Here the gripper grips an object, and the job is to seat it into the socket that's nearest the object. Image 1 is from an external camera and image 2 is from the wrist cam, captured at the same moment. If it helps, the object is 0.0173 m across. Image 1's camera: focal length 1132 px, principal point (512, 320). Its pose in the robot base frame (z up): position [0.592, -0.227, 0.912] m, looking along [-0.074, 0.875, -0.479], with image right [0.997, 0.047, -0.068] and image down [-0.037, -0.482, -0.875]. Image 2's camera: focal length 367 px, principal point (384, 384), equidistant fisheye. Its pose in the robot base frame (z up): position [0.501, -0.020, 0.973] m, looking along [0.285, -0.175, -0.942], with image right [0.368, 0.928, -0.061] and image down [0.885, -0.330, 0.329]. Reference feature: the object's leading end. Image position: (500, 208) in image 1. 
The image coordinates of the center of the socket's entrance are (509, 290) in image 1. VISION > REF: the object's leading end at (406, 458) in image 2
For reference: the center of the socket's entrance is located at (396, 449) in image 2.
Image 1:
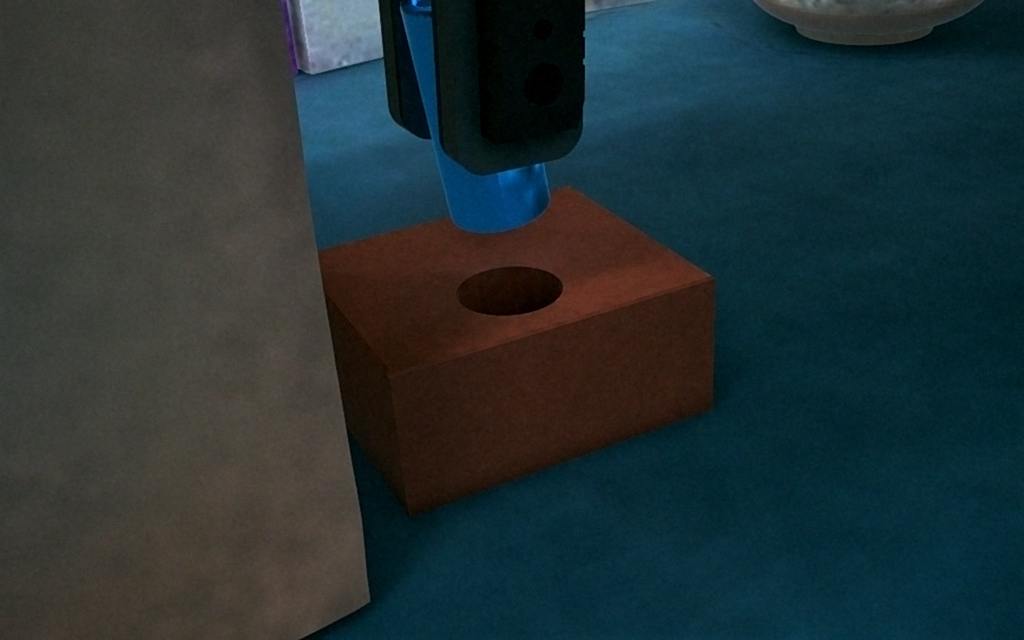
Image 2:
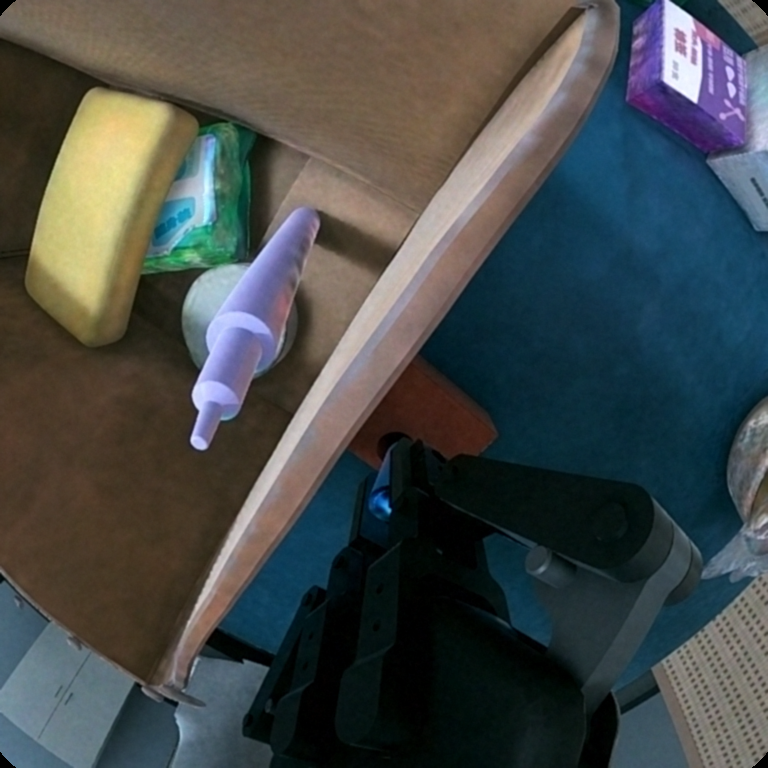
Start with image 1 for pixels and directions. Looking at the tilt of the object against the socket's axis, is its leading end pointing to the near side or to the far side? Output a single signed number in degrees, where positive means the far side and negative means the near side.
+4

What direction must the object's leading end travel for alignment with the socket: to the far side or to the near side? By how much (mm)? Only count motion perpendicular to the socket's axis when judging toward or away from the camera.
near side, 5.7 mm

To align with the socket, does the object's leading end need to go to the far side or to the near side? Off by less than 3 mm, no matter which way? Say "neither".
near side

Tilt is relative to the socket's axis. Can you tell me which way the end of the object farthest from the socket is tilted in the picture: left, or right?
Left

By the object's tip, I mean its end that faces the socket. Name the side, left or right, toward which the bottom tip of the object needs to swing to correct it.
left

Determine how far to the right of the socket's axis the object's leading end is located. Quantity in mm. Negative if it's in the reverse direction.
-0.4
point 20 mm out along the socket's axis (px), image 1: (501, 181)
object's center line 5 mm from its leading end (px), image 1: (495, 182)
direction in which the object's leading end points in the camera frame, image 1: [0.18, 0.82, 0.54]
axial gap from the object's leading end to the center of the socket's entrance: 12.9 mm
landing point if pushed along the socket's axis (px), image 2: (406, 444)
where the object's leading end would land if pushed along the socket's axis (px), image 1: (506, 275)

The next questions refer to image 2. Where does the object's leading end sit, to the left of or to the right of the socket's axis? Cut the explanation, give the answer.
right

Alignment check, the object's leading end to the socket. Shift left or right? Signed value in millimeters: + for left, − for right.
+4.9
